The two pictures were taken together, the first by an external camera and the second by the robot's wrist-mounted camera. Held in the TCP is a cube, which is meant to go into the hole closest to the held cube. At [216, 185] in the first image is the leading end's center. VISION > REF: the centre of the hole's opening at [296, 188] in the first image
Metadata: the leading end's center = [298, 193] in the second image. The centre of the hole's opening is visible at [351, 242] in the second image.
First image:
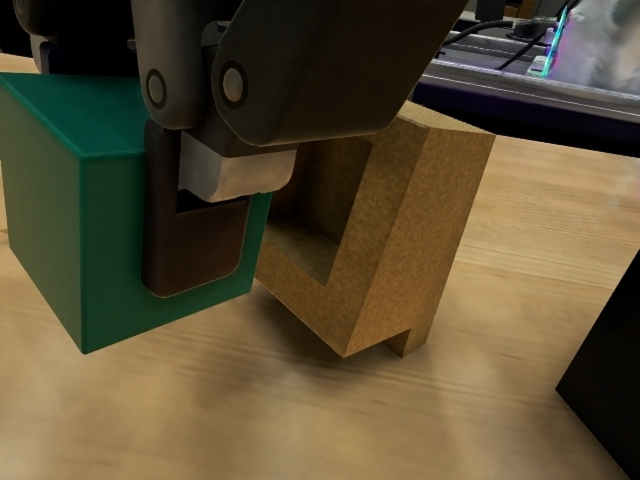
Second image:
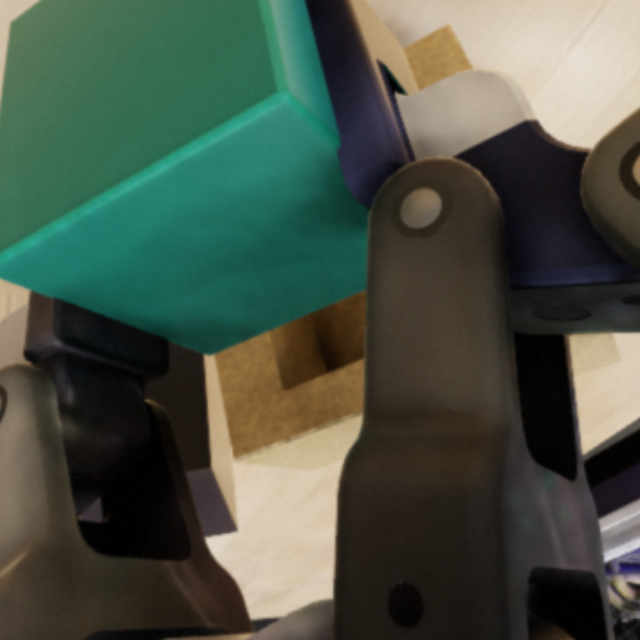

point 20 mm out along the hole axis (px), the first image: [245, 190]
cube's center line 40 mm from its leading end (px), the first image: [59, 209]
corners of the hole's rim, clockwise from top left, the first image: [269, 93], [373, 143], [325, 288], [241, 220]
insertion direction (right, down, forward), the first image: [0.70, -0.11, 0.70]
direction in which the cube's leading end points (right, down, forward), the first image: [0.68, -0.21, 0.71]
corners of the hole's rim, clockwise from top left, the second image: [237, 197], [414, 107], [502, 302], [283, 391]
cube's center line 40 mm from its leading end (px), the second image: [139, 67]
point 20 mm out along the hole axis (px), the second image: [311, 209]
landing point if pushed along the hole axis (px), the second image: [360, 245]
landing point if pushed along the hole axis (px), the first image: [294, 182]
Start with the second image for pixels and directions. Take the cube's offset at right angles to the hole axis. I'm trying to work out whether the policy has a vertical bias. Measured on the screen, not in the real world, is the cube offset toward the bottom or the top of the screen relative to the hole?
Bottom
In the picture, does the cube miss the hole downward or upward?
It misses downward in the picture.
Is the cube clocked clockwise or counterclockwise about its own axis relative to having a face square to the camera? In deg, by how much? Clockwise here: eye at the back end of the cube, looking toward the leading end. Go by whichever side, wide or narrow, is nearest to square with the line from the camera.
clockwise, 32°
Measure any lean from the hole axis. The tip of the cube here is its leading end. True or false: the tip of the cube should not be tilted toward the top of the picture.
False
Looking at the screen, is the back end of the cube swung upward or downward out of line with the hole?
upward
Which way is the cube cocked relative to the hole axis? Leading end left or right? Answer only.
right
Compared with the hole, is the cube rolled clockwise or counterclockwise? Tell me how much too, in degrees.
clockwise, 3°
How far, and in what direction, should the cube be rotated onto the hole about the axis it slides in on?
3 degrees counterclockwise
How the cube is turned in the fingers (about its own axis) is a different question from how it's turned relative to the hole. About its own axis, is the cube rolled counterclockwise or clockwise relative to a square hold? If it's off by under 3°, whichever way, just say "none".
none
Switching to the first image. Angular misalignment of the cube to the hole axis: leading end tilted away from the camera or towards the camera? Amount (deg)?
away, 1°
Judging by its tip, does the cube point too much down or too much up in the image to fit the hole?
up
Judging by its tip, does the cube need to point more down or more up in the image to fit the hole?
down
